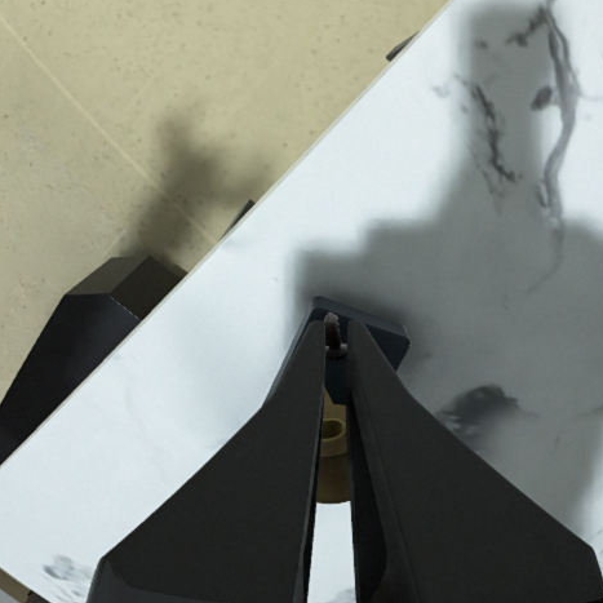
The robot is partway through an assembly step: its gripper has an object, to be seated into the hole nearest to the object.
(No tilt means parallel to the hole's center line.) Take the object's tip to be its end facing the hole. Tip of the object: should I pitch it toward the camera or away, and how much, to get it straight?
Away, 6°

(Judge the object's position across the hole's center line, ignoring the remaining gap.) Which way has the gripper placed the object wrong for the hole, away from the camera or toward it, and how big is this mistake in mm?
Toward the camera, 4.2 mm.

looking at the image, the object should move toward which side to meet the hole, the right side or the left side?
the left side

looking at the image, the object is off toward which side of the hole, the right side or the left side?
the right side
